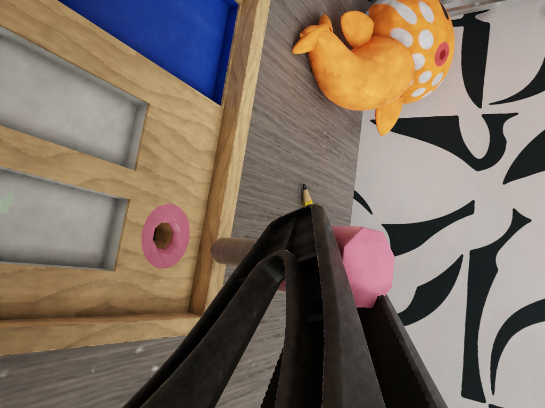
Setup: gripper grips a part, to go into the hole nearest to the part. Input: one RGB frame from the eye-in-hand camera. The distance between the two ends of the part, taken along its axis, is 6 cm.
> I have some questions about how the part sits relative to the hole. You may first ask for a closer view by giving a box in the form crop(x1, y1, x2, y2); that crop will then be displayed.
crop(110, 160, 280, 330)
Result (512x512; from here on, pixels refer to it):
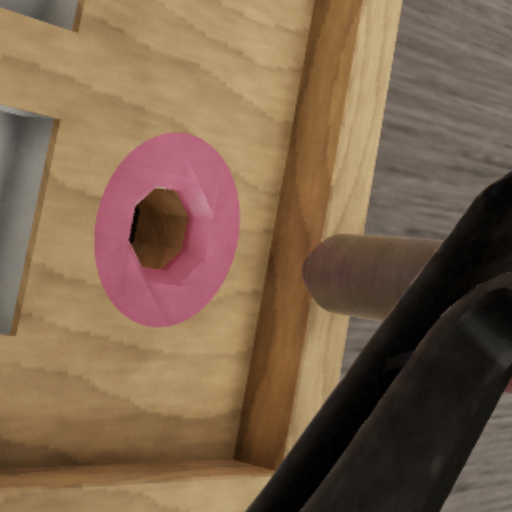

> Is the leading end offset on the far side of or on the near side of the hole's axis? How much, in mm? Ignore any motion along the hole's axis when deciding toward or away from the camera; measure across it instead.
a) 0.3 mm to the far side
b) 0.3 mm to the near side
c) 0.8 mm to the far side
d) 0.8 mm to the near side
d

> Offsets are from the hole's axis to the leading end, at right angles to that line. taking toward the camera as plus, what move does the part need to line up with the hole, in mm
-0.8 mm

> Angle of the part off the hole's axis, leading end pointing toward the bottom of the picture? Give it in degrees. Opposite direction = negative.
1.1

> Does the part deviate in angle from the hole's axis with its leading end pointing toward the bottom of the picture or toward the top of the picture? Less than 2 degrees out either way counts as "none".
none

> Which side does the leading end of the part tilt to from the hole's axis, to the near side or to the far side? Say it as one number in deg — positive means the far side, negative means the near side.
22.8

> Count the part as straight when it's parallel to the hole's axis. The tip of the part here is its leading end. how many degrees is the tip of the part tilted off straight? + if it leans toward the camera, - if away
-22.8°
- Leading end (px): (323, 271)
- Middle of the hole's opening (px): (171, 229)
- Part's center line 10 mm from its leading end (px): (373, 277)
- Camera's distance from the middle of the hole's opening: 14.4 cm
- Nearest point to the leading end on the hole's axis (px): (331, 251)
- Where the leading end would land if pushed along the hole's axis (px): (163, 247)
